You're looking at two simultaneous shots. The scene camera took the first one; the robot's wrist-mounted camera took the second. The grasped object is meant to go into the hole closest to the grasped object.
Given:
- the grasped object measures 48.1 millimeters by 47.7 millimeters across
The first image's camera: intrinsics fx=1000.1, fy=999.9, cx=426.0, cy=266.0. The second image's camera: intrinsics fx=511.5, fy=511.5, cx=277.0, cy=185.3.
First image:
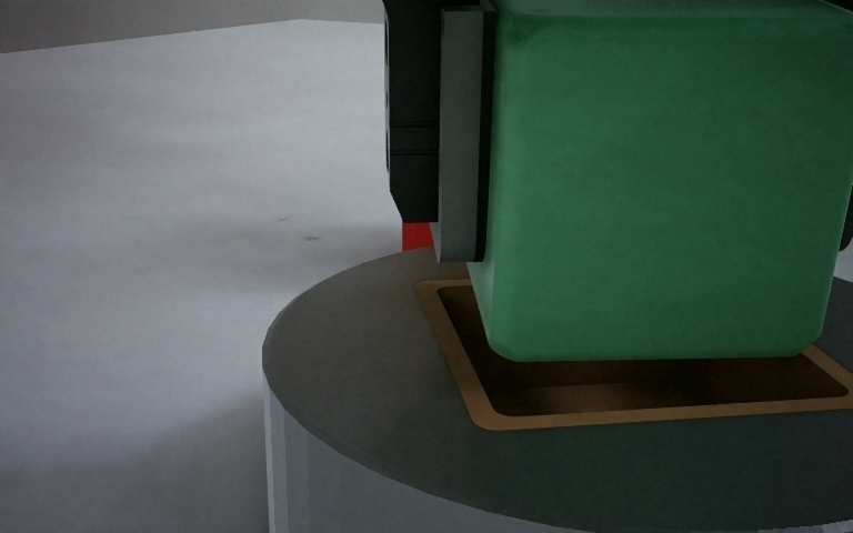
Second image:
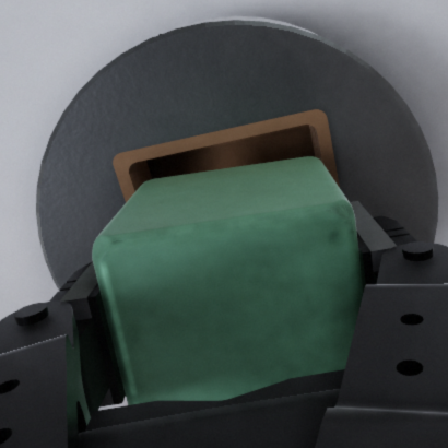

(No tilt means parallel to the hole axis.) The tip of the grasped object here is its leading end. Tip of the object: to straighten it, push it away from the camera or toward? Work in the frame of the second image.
Toward
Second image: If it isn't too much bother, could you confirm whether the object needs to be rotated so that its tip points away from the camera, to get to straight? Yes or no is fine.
No
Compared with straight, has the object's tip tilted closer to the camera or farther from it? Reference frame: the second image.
Farther from the camera.
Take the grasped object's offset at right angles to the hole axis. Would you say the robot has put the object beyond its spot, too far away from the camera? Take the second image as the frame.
Yes
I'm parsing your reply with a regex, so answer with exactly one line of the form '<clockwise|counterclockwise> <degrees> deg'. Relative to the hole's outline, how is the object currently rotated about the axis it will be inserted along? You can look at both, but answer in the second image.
clockwise 4.4 deg
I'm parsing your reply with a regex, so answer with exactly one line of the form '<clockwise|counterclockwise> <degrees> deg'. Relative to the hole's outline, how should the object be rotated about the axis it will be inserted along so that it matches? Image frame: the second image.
counterclockwise 4.4 deg
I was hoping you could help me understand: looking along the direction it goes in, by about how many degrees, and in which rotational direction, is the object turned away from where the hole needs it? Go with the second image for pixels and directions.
4.4° clockwise
